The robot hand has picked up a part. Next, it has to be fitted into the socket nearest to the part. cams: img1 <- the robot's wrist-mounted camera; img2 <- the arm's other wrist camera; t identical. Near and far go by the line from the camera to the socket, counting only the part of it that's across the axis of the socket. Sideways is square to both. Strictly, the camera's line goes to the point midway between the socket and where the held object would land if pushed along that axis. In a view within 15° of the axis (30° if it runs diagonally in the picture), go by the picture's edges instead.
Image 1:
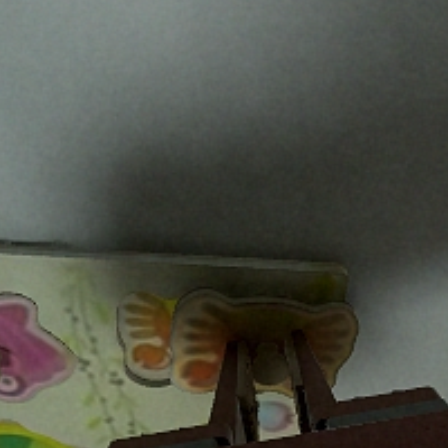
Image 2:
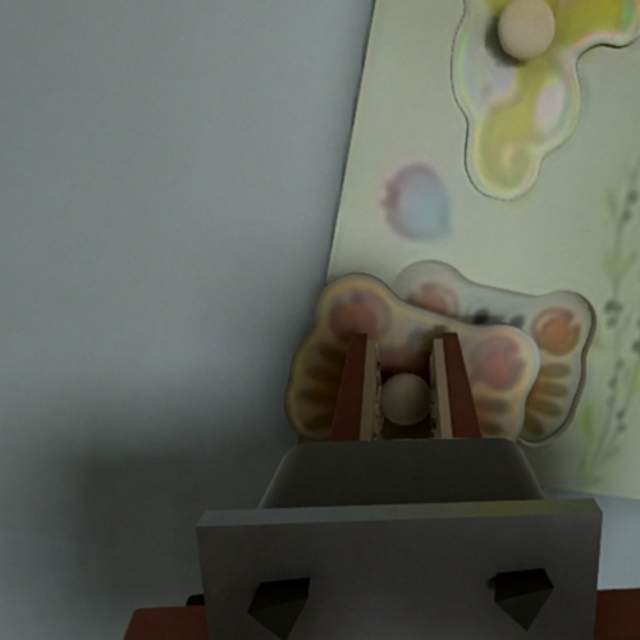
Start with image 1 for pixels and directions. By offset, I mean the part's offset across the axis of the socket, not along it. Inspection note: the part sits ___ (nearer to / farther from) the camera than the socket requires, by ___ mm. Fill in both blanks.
Nearer to, 7.9 mm
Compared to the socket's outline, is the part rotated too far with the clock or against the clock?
with
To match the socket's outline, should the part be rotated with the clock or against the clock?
against
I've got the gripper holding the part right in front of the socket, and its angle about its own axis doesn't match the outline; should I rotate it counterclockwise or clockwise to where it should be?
Rotate it 5.6° counterclockwise.
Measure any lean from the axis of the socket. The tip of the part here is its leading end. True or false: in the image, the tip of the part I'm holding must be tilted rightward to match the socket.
True
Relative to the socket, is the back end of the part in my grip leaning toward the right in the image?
Yes
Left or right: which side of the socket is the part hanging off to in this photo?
right
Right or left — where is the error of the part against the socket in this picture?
Right
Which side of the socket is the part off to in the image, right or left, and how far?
Right, 18.6 mm
